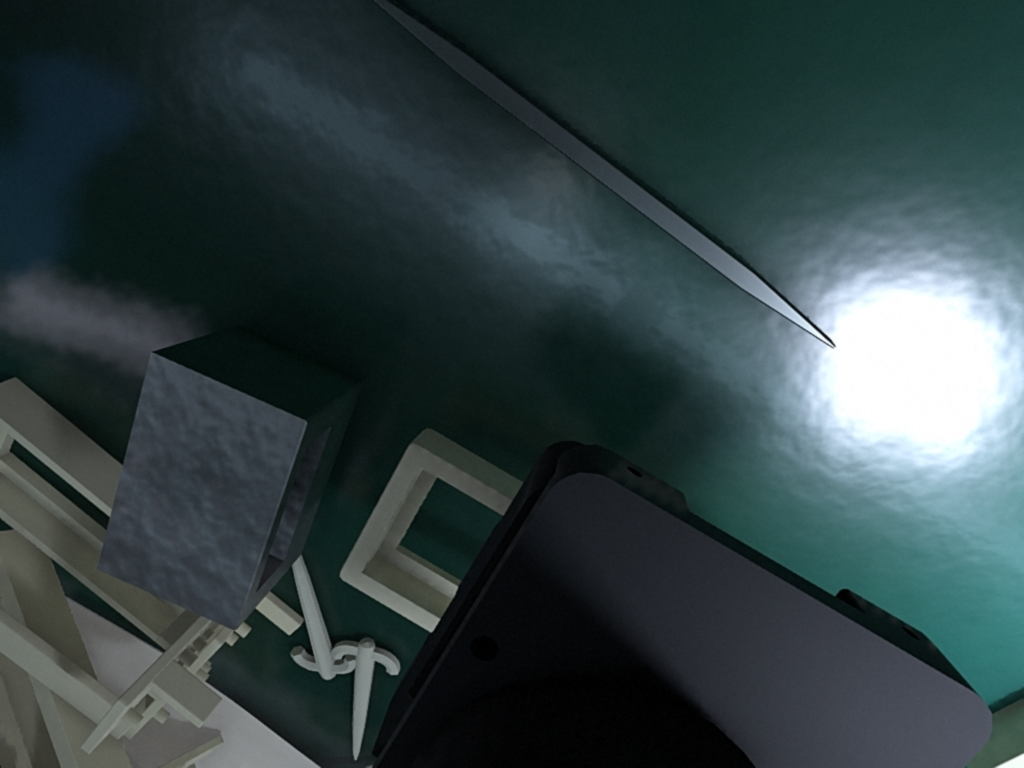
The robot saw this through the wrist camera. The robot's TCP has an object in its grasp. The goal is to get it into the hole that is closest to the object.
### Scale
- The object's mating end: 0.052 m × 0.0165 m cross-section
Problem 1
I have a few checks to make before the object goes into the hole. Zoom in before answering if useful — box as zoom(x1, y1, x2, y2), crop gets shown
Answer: zoom(230, 210, 710, 690)
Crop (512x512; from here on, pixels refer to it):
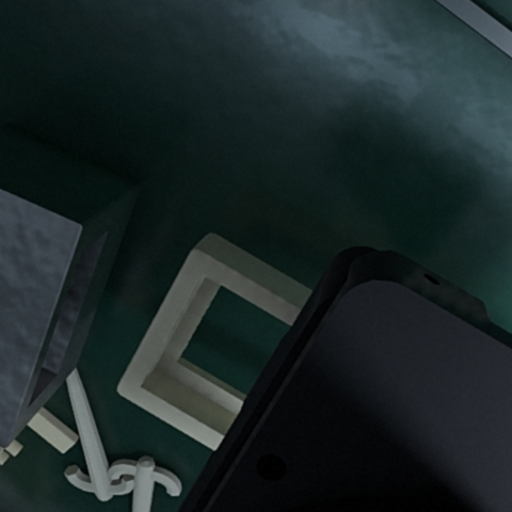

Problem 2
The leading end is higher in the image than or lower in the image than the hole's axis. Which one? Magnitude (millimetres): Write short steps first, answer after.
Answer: Leading end at (162, 310), hole at (68, 318)
Gap along the axis ≈ 24.5 mm
Pushed straight in, it lands at (86, 276)
Its miss has a component of 46.1 px up in the image
Scale that way ≈ 3.53 px/mm
Offset = 46.1 / 3.53 = 13.1 mm
=> higher, 13.1 mm

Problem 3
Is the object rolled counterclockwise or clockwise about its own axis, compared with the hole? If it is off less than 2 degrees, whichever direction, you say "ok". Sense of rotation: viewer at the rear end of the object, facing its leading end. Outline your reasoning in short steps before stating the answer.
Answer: Across its leading end, its midline runs from (125, 377) to (201, 237)
Matched to the hole, that would run from (126, 375) to (200, 239)
So it's rolled about 3° clockwise
=> clockwise

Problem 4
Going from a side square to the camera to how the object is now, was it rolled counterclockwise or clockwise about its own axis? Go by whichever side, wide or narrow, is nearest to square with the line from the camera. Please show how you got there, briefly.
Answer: Across its leading end, its midline runs from (125, 377) to (201, 237)
Square to the camera, that would run from (112, 390) to (208, 235)
So it's rolled about 29° counterclockwise
=> counterclockwise

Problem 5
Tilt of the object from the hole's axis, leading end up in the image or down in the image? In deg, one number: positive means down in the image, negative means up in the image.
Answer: -6

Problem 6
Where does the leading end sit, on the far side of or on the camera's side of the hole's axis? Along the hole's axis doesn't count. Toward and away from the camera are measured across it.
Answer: camera's side
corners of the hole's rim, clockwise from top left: (81, 252), (108, 230), (57, 375), (27, 408)
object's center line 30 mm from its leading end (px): (250, 361)
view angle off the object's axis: 84 degrees
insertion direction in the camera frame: [-0.91, -0.40, 0.01]
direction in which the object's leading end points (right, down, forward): [-0.86, -0.50, 0.02]
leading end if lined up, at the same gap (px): (143, 352)
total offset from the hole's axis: 13.9 mm
